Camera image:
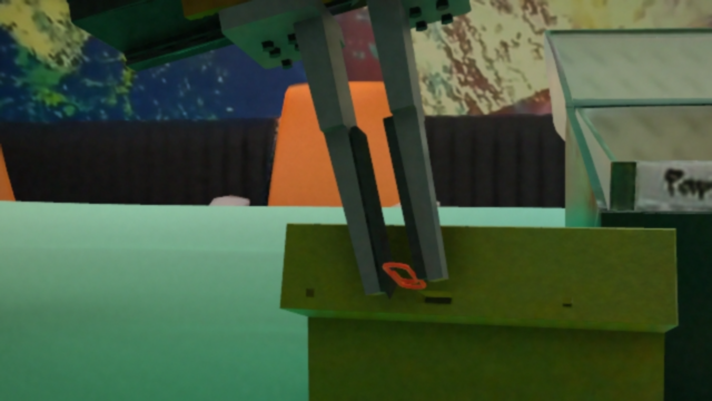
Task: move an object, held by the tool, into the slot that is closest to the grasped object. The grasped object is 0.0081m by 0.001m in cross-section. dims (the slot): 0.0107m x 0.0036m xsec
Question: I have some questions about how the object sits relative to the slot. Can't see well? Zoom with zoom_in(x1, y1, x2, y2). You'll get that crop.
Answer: zoom_in(360, 240, 480, 360)
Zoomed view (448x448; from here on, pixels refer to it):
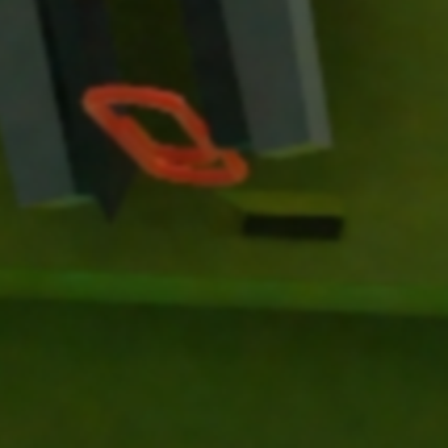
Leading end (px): (205,178)
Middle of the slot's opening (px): (275,215)
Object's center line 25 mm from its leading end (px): (138,102)
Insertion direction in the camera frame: [0.24, 0.22, 0.95]
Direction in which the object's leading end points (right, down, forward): [0.25, 0.31, 0.92]
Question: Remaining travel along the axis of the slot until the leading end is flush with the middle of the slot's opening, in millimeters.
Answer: Unclear when looking along the axis: roughly 0 to 17 mm. A look from the side would settle it.
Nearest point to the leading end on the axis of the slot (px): (264,206)
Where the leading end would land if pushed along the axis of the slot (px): (218,187)
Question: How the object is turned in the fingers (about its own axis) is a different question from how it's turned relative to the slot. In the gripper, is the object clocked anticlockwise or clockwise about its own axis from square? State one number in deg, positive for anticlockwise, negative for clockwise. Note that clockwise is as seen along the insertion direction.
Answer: -15
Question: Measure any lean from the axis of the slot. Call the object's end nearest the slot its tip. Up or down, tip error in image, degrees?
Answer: Down 5°
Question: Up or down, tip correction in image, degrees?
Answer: Up 5°
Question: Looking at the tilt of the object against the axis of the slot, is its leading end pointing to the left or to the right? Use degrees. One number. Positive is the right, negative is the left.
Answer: 1
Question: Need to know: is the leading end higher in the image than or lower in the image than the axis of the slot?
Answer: Higher
